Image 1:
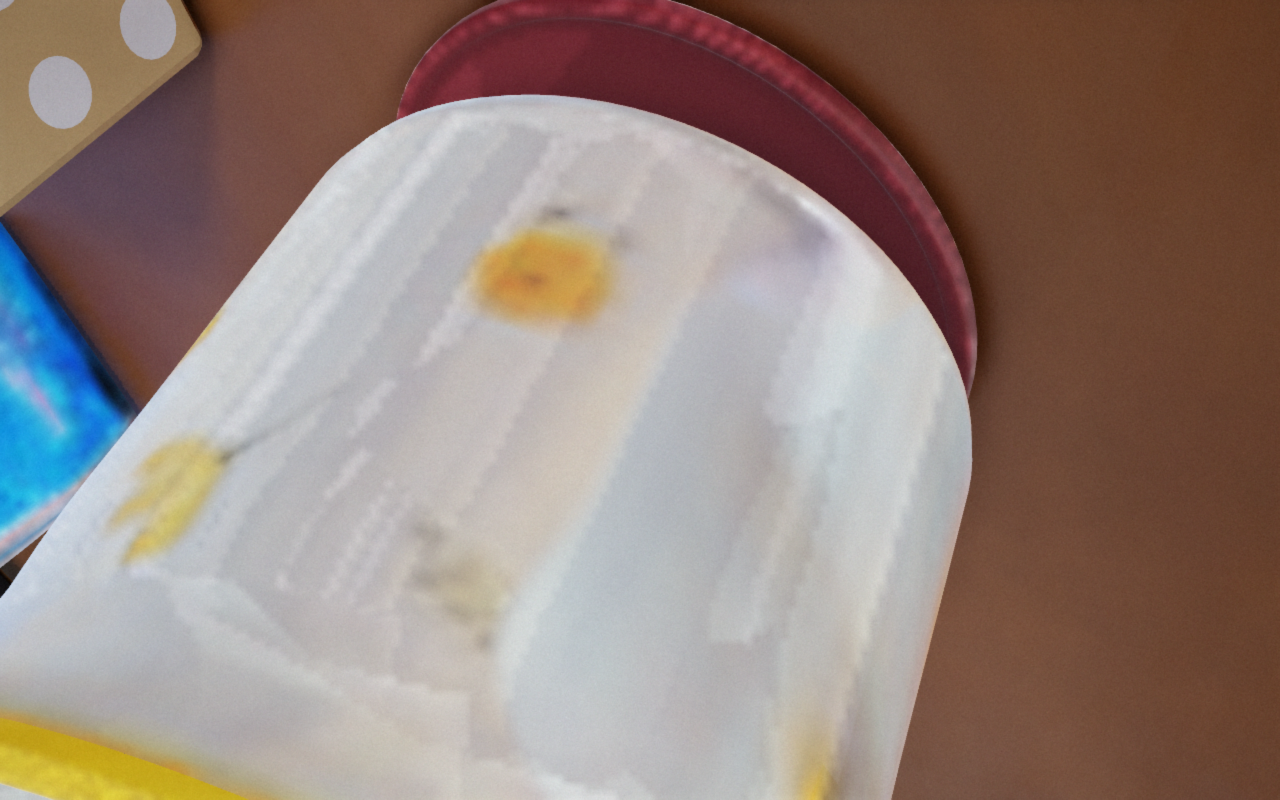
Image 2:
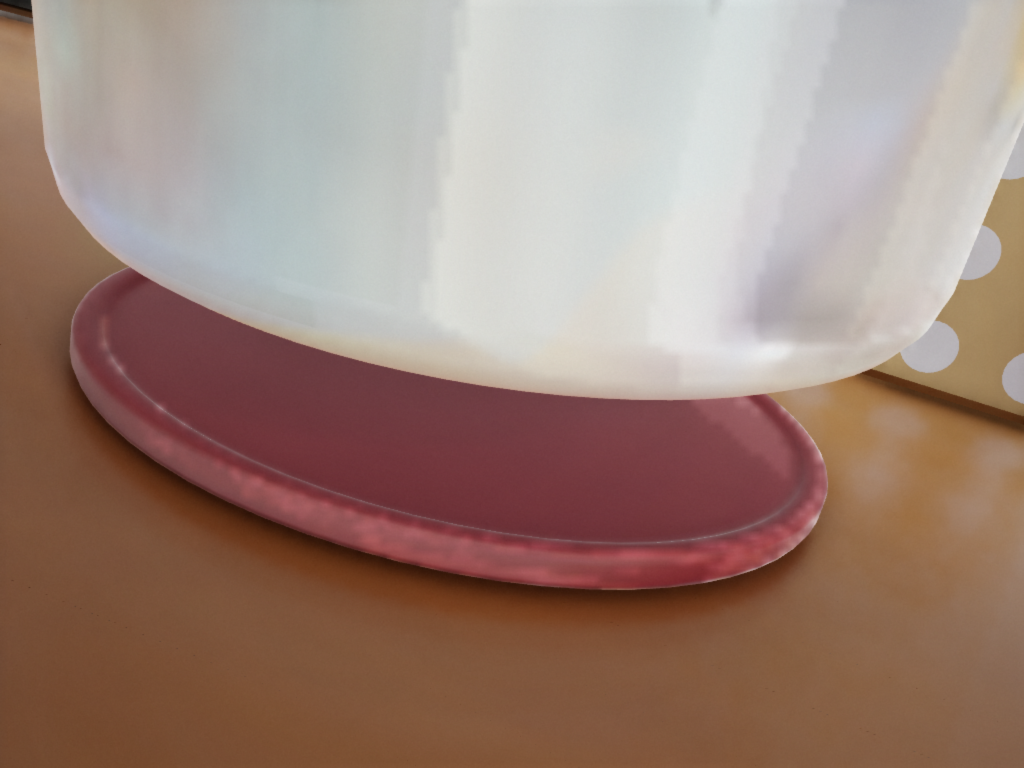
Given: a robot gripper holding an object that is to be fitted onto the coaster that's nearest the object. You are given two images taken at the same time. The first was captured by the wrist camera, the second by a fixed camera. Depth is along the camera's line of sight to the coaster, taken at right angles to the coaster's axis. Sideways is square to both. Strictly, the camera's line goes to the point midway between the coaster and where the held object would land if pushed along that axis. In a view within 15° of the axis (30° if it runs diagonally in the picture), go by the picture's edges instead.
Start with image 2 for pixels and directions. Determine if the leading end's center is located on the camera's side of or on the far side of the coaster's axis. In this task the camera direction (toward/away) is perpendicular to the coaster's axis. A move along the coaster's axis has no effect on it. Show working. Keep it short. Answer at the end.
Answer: Image 2: leading end at (507, 221), coaster at (471, 353)
Image 1: leading end at (630, 368), coaster at (659, 288)
Let g be the gap along the axis, d the offset away from image 2's camera, and s the offset to the right in image 2
s ≈ 0.5 mm
In image 2 it looks 15.3 mm out along the axis: 0.95 g + 0.31 d = 15.3
In image 1 it looks 3.1 mm across the axis (right is positive): -0.51 d - 0.86 s = 3.1
Solving: g = 18.4 mm, d = -6.9 mm
=> camera's side
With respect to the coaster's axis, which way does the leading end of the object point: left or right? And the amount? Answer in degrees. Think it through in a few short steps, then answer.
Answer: Leading end at (507, 221)
20 mm back along its center line: (537, 29)
If it were straight, that would be at (552, 32)
The difference has a component of 15.5 px left
At about 9.82 px/mm, that's 15.5 / 9.82 = 1.6 mm
Its tail end leans asin(1.6 / 20) = 5° that way, so its leading end points right
=> 5 degrees right
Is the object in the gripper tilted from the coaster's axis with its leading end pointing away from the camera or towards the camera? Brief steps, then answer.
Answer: If it were straight, the object would be seen about 81° from end-on
It's seen about 74° from end-on
Its tail end leans 81 - 74 = 7° towards the camera, so its leading end points away from the camera
=> away
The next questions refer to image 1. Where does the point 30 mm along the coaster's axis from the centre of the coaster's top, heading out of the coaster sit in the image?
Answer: (551, 436)
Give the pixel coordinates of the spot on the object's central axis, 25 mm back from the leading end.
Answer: (558, 517)
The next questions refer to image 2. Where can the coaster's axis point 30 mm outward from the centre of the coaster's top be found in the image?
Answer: (529, 110)
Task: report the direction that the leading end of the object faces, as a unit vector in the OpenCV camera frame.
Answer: [-0.15, 0.88, 0.45]
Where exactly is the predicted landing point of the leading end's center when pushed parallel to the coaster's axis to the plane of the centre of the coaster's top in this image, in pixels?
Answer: (471, 372)
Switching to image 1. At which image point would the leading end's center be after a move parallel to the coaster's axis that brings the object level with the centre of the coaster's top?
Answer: (693, 279)
